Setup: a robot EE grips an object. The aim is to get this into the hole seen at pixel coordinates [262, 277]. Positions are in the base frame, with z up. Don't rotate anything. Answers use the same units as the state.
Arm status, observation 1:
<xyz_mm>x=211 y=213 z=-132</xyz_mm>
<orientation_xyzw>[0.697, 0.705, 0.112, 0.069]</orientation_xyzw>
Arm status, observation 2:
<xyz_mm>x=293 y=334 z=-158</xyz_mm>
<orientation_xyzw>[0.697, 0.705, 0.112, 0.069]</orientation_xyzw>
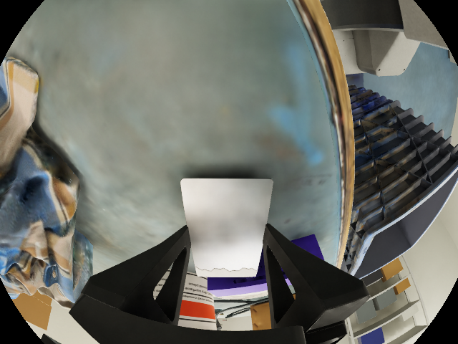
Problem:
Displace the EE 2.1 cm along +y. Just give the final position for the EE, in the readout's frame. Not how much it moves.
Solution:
x=293 y=355 z=-158
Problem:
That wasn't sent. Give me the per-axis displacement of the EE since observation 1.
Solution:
x=82 y=121 z=-26
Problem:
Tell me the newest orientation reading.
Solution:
[0.697, 0.705, 0.112, 0.069]
